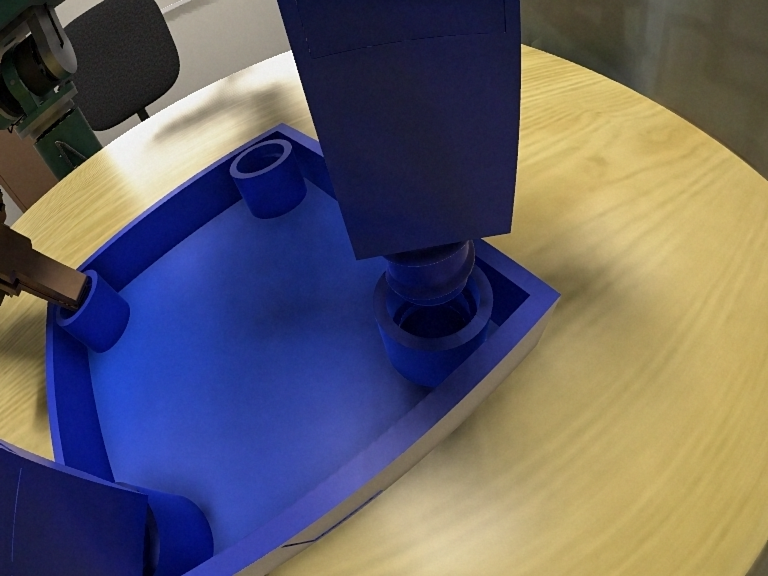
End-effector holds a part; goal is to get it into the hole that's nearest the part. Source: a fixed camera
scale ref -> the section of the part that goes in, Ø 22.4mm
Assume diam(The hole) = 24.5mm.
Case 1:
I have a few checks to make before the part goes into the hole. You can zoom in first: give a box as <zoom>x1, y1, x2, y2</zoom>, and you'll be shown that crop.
<zoom>270, 0, 720, 450</zoom>
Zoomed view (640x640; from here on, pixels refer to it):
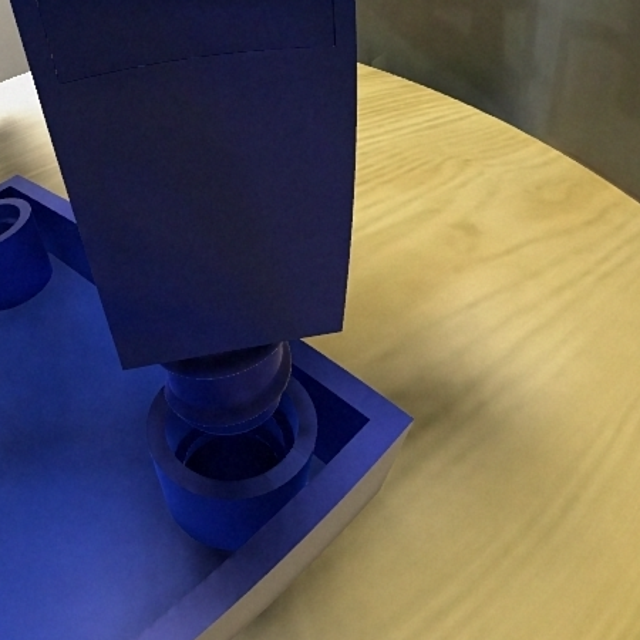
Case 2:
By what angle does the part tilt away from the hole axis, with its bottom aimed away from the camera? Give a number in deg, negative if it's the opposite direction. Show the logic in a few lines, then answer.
Bottom at [226, 392]
50 mm back along its center line: [192, 125]
If it were straight, that would be at [202, 133]
The difference has a component of 9.8 px farther from the camera
At about 3.0 px/mm, that's 9.8 / 3.0 = 3.3 mm
Its top leans asin(3.3 / 50) = 4° that way, so its bottom points closer to the camera
So: -4
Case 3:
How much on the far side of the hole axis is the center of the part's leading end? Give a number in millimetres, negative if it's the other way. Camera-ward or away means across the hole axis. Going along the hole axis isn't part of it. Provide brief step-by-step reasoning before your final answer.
Bottom at [226, 392], hole at [231, 421]
Gap along the axis ≈ 1.7 mm
Pushed straight in, it lands at [226, 398]
Its miss has a component of 23.0 px farther from the camera
Scale that way ≈ 4.39 px/mm
Offset = 23.0 / 4.39 = 5.2 mm
So: 5.2
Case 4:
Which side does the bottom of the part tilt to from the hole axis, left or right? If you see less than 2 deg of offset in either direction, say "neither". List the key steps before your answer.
Bottom at [226, 392]
50 mm back along its center line: [192, 125]
If it were straight, that would be at [202, 133]
The difference has a component of 9.1 px left
At about 8.38 px/mm, that's 9.1 / 8.38 = 1.1 mm
Its top leans asin(1.1 / 50) = 1° that way, so its bottom points right
So: neither
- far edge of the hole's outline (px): [227, 369]
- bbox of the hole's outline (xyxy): [165, 369, 298, 480]
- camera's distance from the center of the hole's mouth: 9.1 cm
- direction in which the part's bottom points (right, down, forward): [0.16, 0.63, 0.76]
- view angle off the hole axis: 34 deg
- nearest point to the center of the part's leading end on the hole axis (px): [231, 415]
